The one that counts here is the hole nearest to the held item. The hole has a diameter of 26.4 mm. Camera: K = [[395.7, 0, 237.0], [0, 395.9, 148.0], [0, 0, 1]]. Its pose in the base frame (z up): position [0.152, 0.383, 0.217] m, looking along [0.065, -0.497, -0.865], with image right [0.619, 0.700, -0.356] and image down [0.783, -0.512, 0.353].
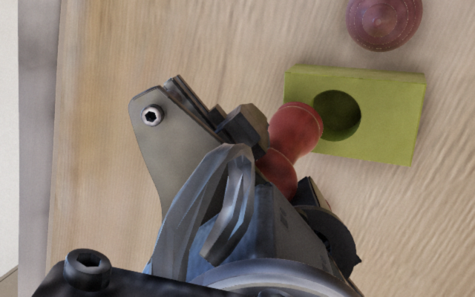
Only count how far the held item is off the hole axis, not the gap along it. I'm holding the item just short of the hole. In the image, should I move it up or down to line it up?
up
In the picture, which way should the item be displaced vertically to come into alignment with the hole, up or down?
Up
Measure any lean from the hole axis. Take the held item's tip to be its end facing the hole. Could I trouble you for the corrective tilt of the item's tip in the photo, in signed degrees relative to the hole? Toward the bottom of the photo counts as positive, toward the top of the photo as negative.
+11°
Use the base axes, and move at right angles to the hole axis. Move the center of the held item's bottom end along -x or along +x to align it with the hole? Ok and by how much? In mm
+x, 8.0 mm
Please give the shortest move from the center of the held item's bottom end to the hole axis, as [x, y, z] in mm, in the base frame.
[8.0, 12.8, 0.0]
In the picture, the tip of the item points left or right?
right
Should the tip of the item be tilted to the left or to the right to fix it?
The tip should be tilted to the left.
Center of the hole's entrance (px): [333, 116]
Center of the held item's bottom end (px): [298, 123]
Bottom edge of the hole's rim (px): [330, 141]
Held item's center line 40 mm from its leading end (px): [268, 169]
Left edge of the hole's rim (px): [306, 113]
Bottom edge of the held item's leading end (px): [298, 144]
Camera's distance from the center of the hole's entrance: 20.1 cm
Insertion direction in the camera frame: [0.36, -0.35, 0.87]
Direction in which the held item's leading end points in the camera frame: [0.43, -0.52, 0.74]
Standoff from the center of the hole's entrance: 9.9 mm
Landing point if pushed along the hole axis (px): [303, 117]
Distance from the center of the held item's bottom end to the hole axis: 15.1 mm
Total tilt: 12°
